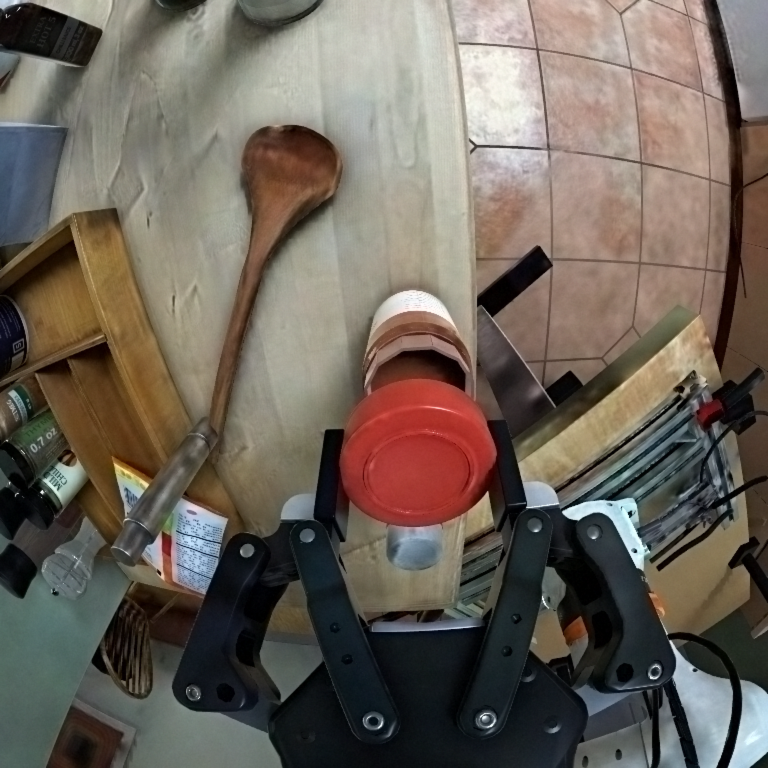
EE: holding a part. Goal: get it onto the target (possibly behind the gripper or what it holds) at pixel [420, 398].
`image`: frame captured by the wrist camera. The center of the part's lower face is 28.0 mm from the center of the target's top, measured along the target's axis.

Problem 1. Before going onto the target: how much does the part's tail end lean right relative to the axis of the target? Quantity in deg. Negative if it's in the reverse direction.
1
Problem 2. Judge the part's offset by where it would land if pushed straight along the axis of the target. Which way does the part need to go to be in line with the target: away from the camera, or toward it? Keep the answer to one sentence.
It needs to go toward the camera.
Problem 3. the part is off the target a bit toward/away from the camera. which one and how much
away, 4.4 mm
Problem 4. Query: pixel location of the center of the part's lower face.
x=416, y=444
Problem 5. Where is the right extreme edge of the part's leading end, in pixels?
x=488, y=436
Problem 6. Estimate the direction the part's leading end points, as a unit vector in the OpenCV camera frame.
[0.02, -0.45, 0.89]
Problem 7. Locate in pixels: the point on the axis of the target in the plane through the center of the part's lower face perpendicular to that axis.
x=423, y=433
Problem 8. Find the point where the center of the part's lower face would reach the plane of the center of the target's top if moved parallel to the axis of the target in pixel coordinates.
x=413, y=407
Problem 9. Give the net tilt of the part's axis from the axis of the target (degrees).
1
